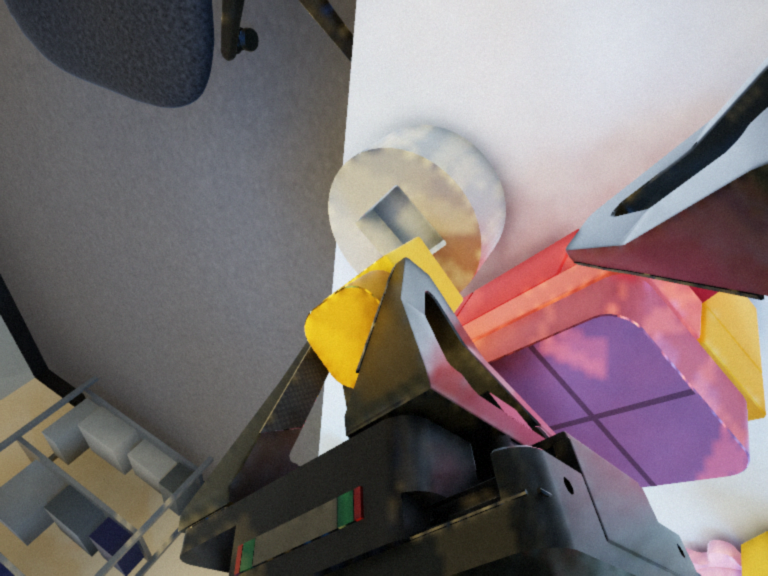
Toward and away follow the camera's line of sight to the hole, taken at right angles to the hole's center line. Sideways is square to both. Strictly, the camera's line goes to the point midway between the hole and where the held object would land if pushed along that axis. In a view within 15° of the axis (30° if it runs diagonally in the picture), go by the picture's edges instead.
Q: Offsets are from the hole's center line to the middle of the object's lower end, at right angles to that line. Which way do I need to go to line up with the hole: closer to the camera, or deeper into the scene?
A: Closer to the camera.

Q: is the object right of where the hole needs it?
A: yes

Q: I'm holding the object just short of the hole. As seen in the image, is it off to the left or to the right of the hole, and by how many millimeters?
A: To the right, 19.6 mm

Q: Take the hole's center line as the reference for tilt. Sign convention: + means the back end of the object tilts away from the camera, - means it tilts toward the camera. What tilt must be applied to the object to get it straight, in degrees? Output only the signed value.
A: +21

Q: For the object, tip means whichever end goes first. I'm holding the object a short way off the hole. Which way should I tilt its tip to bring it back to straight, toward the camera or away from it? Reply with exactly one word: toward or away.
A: toward

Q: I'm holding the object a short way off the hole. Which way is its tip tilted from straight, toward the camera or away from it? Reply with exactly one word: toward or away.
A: away
